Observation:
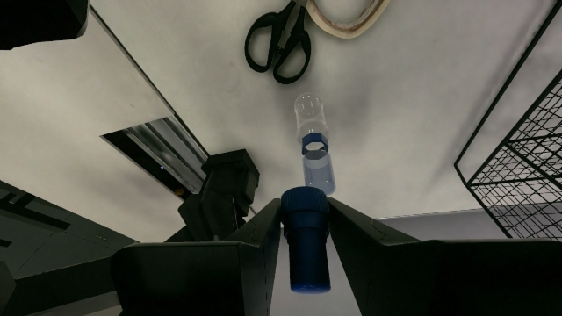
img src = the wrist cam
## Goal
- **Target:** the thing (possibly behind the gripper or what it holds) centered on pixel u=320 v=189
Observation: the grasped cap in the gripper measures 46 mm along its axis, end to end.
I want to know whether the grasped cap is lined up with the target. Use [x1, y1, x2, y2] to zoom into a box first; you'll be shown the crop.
[220, 86, 450, 316]
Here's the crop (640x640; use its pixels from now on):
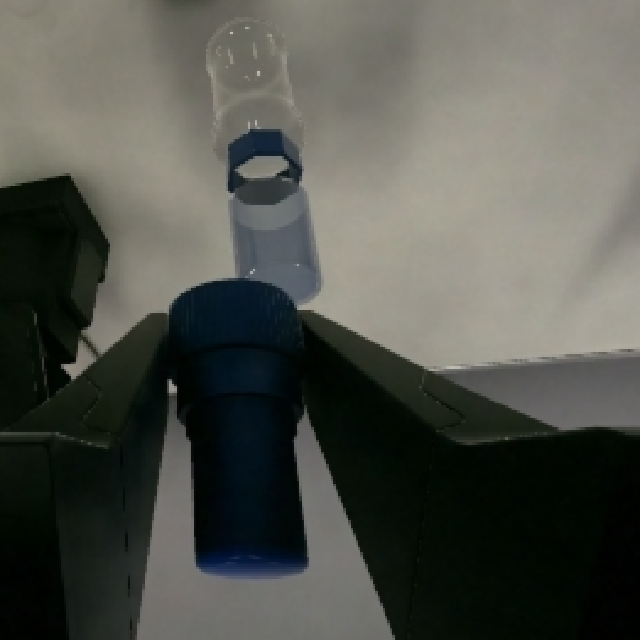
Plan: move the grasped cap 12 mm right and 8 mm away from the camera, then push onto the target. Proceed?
Yes. It's already straight, so go ahead.
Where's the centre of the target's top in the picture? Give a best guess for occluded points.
[280, 288]
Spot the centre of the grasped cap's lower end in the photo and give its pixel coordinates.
[231, 314]
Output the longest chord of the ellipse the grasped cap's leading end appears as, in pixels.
129 px
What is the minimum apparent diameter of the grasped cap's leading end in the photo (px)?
68 px
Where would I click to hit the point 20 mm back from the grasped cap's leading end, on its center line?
[239, 407]
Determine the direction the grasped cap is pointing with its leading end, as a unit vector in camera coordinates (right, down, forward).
[0.02, -0.72, 0.70]
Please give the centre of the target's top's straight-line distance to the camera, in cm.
12.4 cm
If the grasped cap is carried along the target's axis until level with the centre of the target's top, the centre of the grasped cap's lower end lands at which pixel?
[229, 272]
